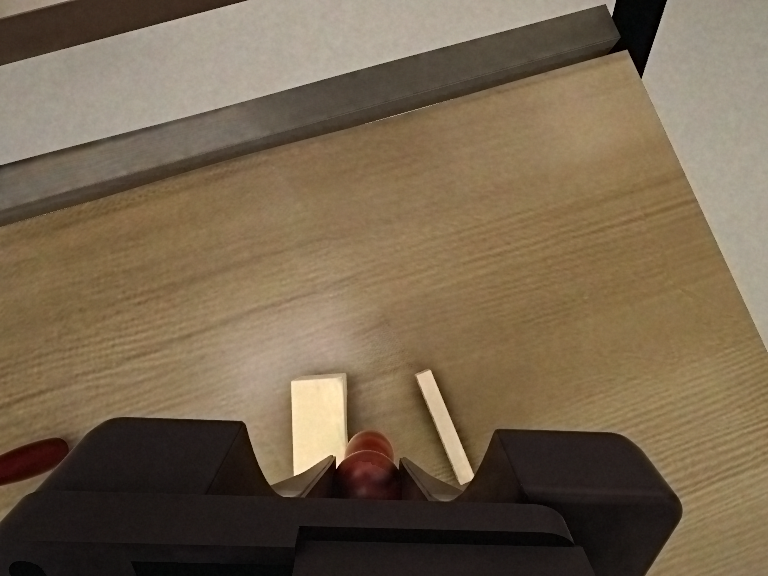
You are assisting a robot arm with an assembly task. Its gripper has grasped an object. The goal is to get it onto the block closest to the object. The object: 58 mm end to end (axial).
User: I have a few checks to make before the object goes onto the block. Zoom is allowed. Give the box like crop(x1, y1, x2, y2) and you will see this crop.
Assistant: crop(210, 250, 520, 560)
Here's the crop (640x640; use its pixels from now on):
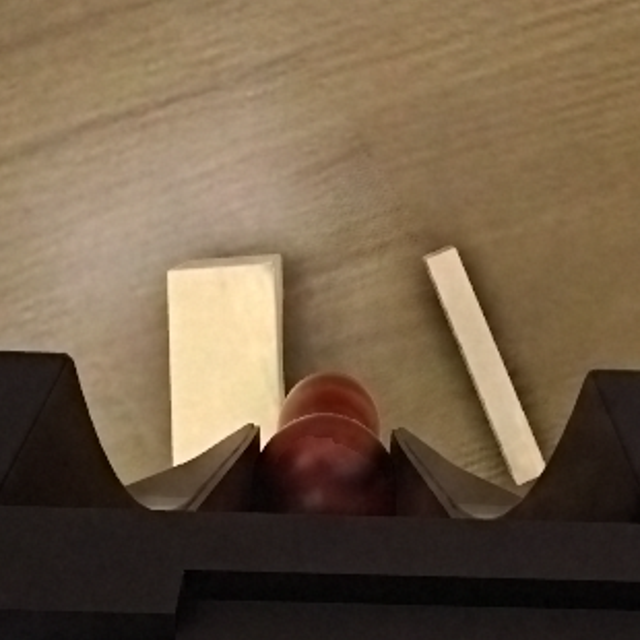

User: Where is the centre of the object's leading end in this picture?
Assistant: x=329, y=421

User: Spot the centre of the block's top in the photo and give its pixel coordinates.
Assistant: x=224, y=385

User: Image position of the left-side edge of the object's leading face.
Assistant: x=279, y=422

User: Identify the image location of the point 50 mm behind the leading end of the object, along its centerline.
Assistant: x=323, y=501

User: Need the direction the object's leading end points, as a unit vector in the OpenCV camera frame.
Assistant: [-0.02, 0.16, 0.99]

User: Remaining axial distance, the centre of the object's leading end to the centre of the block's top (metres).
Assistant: 0.0156 m

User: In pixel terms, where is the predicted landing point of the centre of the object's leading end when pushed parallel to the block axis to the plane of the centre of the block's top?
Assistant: x=330, y=404

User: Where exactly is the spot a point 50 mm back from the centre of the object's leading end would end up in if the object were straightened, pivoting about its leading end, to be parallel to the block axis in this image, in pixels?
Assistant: x=327, y=506

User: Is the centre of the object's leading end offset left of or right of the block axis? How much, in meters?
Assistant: right, 0.0278 m

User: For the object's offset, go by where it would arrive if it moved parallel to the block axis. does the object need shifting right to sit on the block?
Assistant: no

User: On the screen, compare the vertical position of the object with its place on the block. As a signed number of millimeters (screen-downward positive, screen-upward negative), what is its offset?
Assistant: +4.9 mm

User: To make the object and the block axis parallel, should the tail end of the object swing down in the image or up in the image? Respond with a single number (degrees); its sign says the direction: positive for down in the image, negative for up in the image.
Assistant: 1
